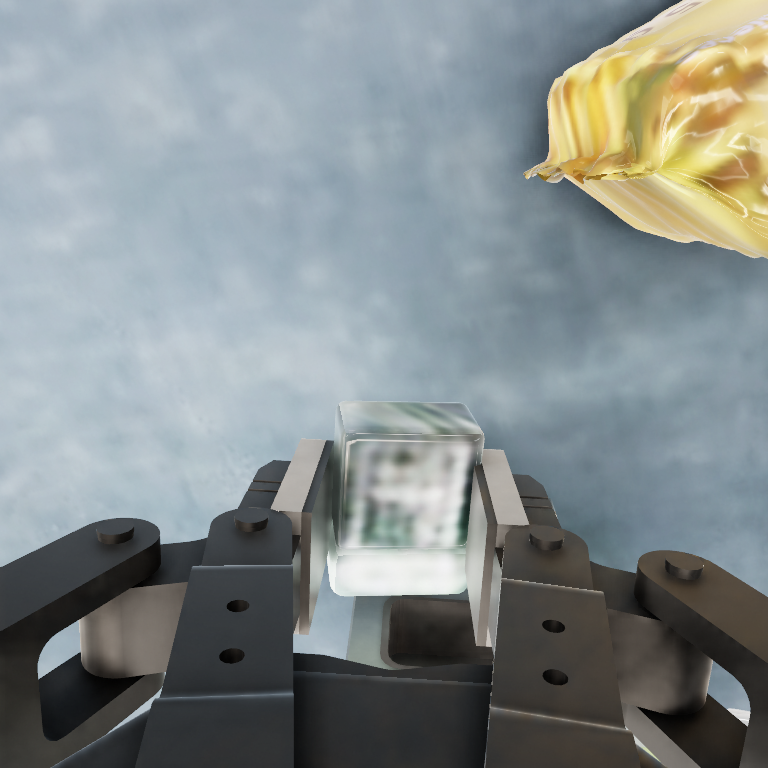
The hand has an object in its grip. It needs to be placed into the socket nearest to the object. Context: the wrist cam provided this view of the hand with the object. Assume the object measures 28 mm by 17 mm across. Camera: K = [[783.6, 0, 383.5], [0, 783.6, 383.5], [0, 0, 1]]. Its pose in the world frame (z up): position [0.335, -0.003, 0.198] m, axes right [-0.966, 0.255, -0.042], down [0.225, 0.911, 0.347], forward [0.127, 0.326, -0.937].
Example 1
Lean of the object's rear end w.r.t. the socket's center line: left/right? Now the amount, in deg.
right, 1°
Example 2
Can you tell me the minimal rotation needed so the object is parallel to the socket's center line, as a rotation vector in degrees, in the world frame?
[0, 0, 1]
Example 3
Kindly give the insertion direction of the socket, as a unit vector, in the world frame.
[0.30, 0.95, 0.00]
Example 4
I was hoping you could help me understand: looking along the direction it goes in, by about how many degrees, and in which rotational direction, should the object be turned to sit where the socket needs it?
10° clockwise
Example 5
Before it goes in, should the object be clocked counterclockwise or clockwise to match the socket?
clockwise
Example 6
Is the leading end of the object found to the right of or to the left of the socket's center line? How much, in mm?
left, 15.7 mm
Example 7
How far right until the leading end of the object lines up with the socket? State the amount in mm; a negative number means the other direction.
+15.7
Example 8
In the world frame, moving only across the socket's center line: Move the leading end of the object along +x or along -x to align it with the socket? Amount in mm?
-x, 14.9 mm
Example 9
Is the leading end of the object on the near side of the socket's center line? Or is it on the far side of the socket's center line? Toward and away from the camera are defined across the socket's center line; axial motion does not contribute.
far side
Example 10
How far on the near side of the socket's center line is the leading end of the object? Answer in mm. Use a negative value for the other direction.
-1.4
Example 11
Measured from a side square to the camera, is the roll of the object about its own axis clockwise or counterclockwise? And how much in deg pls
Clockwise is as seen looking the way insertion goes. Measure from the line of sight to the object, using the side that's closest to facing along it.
counterclockwise, 11°
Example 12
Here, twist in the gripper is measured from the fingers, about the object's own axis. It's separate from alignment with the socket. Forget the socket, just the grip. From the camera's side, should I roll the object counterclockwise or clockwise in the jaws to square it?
clockwise
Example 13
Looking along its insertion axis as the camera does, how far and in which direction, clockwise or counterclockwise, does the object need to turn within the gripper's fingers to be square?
It needs to turn 10° clockwise in the fingers.
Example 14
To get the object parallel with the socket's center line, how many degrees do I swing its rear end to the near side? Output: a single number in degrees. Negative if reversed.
0
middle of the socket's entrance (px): (467, 634)
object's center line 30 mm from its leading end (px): (406, 443)
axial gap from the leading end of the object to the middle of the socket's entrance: 11.3 mm
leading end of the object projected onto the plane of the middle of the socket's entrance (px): (392, 622)
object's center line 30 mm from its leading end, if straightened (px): (403, 443)
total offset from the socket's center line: 15.8 mm
